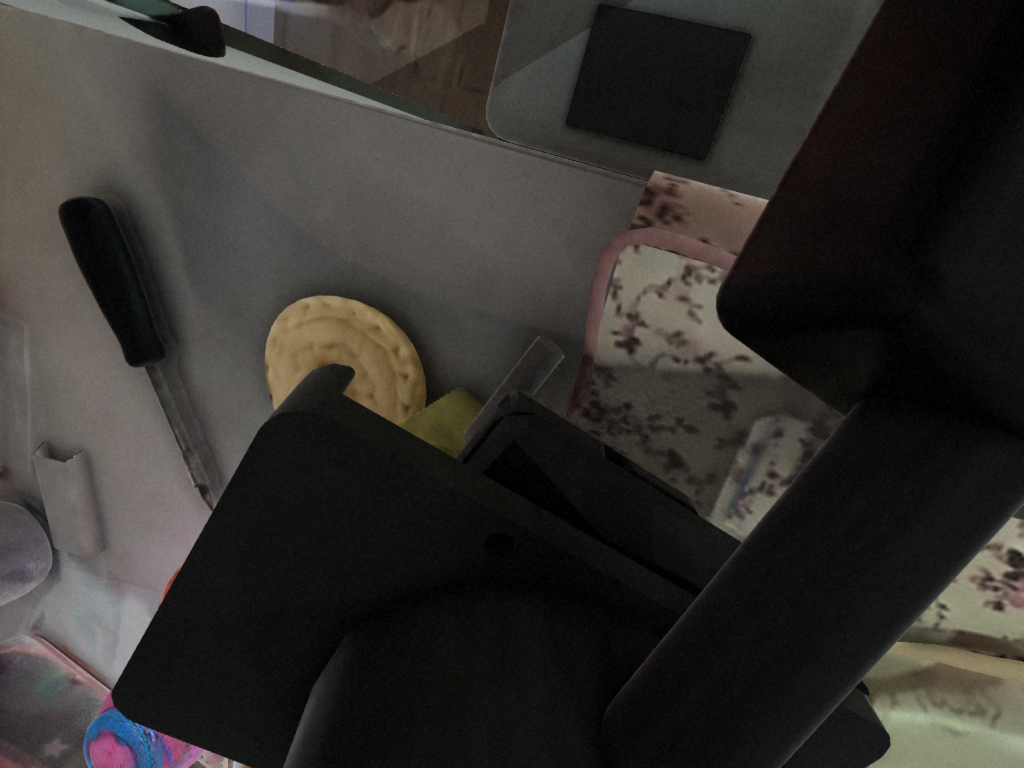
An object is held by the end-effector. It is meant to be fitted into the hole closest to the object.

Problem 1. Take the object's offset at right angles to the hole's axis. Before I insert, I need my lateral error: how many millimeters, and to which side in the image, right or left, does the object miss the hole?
4.0 mm, right
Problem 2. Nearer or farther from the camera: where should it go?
nearer
